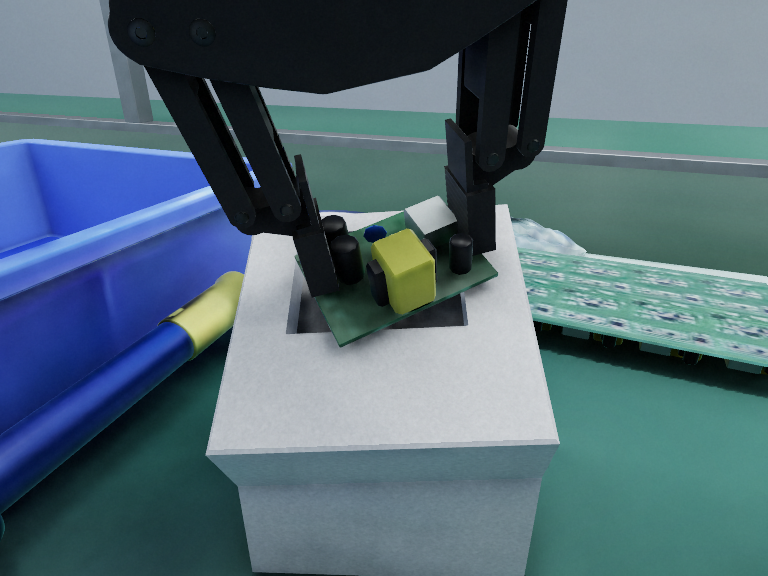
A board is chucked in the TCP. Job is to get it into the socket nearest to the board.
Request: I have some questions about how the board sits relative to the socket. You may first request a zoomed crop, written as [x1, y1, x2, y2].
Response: [170, 120, 540, 490]
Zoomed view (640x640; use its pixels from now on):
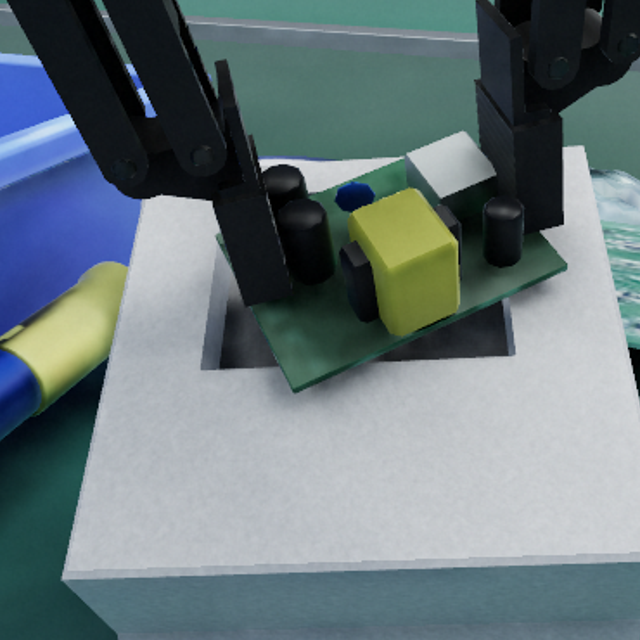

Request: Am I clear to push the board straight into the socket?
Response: Not yet. Turn the board 25° clockwise, as seen from its rear end. Shift the board 5.0 mm left. Then guide it straight in.

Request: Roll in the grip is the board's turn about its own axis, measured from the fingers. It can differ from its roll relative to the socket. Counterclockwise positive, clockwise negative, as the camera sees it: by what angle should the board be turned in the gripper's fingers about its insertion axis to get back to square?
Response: -11°

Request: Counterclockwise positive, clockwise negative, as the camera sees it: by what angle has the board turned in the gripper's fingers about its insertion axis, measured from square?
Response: 11°

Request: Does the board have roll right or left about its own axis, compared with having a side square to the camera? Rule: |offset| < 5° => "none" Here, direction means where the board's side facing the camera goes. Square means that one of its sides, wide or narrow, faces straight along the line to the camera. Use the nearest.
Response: Right

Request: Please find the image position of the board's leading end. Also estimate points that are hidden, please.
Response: (385, 254)

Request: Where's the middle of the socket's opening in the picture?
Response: (357, 269)

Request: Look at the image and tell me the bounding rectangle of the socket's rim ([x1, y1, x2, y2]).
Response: [199, 181, 516, 370]

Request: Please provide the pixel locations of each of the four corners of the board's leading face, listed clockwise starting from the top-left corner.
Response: (216, 239), (458, 140), (568, 270), (293, 395)

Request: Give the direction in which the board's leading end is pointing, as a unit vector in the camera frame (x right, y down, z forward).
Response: [0.10, 0.62, 0.78]

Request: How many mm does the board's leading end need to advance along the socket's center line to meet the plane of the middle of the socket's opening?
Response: 2.5 mm

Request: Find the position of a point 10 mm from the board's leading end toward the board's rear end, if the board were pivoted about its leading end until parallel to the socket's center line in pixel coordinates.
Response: (380, 213)

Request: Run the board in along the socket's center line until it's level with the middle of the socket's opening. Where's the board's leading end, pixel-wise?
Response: (386, 263)
